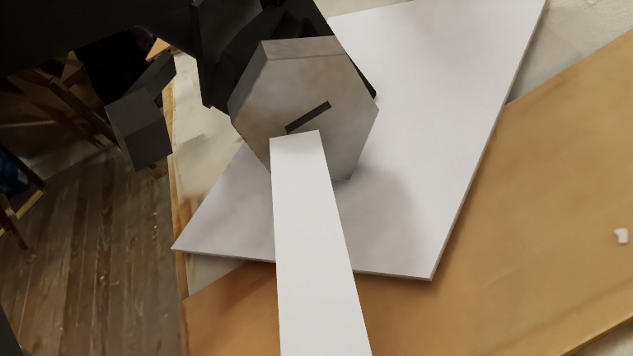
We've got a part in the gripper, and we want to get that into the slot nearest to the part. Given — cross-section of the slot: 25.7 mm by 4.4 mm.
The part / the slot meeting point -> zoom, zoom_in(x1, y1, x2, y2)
zoom_in(240, 90, 450, 300)
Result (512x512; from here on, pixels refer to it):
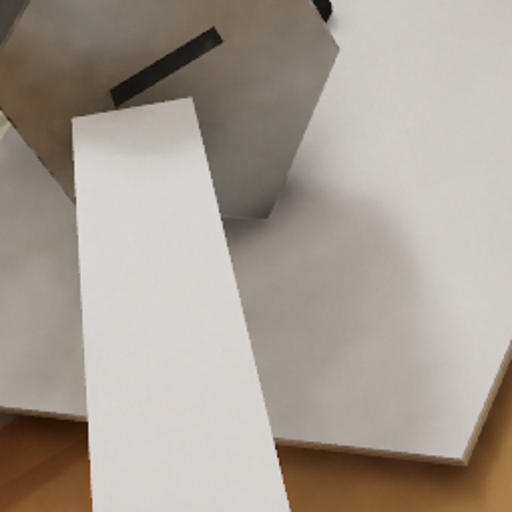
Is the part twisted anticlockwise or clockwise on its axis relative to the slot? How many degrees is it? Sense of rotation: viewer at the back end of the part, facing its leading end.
21.8 degrees clockwise
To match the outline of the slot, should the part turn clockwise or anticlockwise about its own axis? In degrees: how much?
21.8 degrees anticlockwise
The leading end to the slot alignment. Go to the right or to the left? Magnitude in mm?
9.1 mm right
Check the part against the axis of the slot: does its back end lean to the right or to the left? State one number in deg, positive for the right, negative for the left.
-4.3
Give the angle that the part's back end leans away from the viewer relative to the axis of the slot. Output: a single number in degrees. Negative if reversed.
-10.7
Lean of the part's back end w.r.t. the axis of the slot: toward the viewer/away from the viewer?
toward
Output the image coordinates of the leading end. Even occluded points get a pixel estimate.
(132, 113)
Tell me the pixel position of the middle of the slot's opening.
(164, 67)
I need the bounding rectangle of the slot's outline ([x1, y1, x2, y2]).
[104, 26, 224, 107]
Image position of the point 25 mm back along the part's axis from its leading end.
(140, 165)
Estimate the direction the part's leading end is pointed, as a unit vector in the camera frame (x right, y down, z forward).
[-0.09, -0.44, 0.90]
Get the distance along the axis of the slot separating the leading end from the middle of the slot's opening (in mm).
13.1
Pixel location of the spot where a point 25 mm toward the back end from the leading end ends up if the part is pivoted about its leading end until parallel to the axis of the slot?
(158, 183)
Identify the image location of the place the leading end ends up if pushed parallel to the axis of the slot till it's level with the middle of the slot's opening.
(120, 79)
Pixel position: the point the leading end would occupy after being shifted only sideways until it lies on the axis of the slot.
(177, 100)
